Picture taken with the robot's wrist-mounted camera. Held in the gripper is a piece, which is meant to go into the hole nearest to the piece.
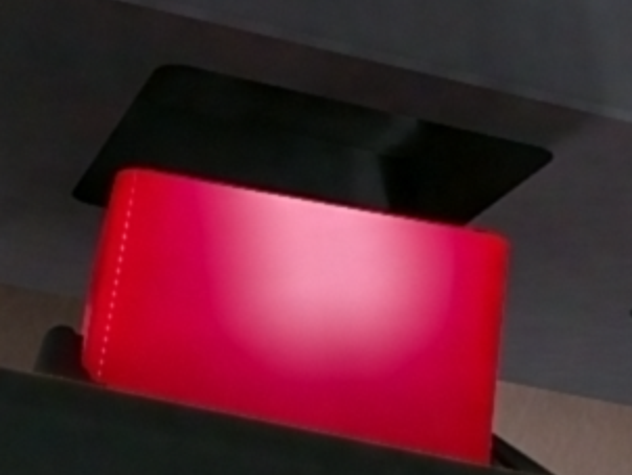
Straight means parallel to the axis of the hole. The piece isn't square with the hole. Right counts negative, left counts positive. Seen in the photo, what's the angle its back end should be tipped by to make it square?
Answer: -2°
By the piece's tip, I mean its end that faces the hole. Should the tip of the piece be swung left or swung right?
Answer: It should be swung left.
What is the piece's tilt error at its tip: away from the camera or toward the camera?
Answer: The tip is off by 3° toward the camera.
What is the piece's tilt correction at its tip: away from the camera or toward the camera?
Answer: The tip needs 3° away from the camera.
